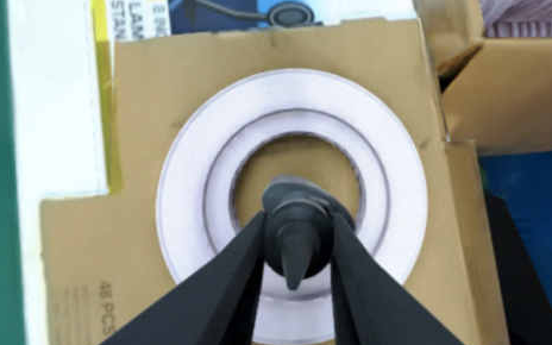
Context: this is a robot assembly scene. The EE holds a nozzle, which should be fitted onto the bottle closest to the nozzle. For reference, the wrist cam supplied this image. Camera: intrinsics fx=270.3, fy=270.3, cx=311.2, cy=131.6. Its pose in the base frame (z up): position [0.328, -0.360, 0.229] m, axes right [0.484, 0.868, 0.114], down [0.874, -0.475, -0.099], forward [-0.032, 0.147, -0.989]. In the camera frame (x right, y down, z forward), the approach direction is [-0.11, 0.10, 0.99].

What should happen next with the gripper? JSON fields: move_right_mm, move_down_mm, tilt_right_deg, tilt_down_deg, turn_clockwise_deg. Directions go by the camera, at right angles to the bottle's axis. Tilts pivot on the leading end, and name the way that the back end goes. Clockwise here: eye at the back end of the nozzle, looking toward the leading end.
{"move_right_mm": 6.7, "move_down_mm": -1.4, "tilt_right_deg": 5, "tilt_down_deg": 3, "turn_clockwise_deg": 0}
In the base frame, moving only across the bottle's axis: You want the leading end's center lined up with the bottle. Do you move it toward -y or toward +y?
+y
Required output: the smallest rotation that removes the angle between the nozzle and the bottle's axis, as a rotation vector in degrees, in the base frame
[-3, 5, 0]
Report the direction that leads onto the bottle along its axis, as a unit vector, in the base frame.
[0.00, 0.00, -1.00]
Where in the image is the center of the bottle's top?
(314, 225)
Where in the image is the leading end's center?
(299, 231)
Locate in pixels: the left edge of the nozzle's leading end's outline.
(266, 231)
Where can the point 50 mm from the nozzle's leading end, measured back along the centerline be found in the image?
(293, 280)
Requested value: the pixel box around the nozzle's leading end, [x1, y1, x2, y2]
[266, 198, 331, 266]
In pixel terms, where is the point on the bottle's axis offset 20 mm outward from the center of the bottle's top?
(322, 239)
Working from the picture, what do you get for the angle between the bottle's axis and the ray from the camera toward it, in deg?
15°
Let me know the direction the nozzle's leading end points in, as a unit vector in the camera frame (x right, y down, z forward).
[-0.02, 0.15, 0.99]
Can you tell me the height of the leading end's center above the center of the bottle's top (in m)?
0.0034 m
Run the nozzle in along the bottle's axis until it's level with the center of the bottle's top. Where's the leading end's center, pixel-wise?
(298, 229)
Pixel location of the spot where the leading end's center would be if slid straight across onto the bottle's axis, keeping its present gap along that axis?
(315, 227)
